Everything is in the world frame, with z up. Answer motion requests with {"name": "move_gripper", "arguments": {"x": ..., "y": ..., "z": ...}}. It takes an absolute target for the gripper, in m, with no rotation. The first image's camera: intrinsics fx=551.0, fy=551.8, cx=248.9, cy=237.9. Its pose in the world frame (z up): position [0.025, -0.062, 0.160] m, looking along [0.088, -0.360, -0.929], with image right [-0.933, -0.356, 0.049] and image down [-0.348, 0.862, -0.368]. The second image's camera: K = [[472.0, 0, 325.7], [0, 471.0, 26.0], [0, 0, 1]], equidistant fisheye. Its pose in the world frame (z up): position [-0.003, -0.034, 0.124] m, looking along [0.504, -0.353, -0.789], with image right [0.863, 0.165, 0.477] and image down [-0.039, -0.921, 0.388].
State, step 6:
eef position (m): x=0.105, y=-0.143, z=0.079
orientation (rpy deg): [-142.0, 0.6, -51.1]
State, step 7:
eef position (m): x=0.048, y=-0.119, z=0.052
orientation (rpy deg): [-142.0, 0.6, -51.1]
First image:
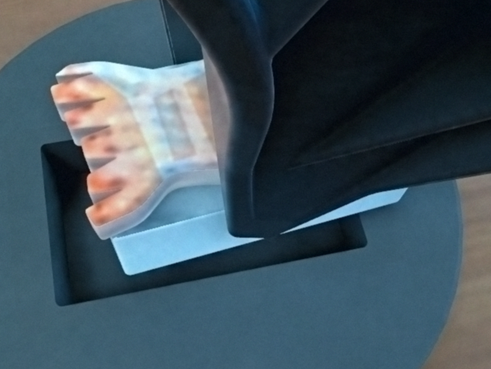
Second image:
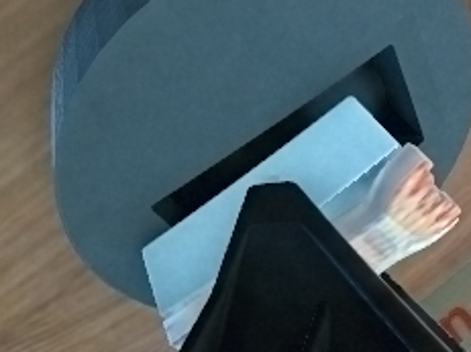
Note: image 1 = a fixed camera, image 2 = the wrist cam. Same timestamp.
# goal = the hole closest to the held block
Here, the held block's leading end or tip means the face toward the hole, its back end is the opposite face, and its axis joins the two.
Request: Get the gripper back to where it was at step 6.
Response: {"name": "move_gripper", "arguments": {"x": 0.105, "y": -0.143, "z": 0.079}}
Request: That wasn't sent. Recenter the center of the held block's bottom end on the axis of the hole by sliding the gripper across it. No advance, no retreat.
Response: {"name": "move_gripper", "arguments": {"x": 0.056, "y": -0.110, "z": 0.052}}
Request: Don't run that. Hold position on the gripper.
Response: {"name": "move_gripper", "arguments": {"x": 0.048, "y": -0.119, "z": 0.052}}
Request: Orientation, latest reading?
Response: [-142.0, 0.6, -51.1]
